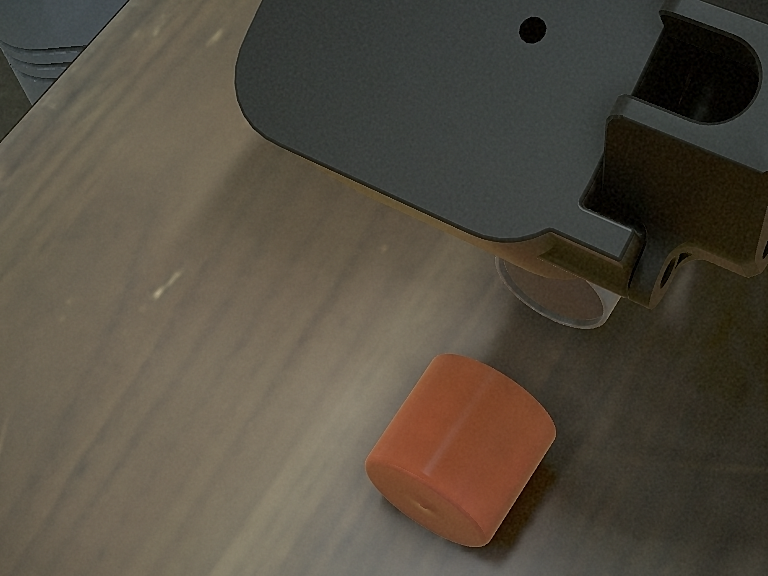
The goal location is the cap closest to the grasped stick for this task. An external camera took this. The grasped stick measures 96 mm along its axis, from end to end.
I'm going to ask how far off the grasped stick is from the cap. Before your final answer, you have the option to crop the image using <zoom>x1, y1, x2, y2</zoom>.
<zoom>370, 230, 680, 540</zoom>
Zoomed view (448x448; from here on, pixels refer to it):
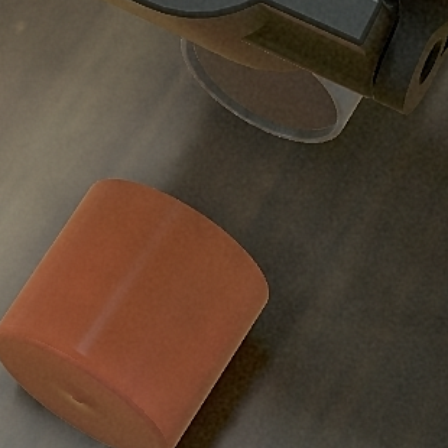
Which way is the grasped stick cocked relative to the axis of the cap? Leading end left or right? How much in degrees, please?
1° right
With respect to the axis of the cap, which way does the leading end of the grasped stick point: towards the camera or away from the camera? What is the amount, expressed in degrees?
0°
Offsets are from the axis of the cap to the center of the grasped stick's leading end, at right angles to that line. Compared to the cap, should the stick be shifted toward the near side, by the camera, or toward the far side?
Toward the far side, 6 mm.
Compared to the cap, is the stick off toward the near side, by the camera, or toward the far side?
Toward the near side, 6 mm.
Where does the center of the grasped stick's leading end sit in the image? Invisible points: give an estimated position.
(260, 84)
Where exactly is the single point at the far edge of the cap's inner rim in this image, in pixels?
(159, 272)
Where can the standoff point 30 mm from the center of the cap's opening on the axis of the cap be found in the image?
(289, 74)
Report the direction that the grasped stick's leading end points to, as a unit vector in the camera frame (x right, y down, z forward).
[-0.53, 0.75, -0.38]
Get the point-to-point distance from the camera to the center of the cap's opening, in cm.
24.6 cm
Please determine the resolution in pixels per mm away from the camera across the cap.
2.8
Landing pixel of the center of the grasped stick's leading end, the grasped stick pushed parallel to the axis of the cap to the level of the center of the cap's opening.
(171, 218)
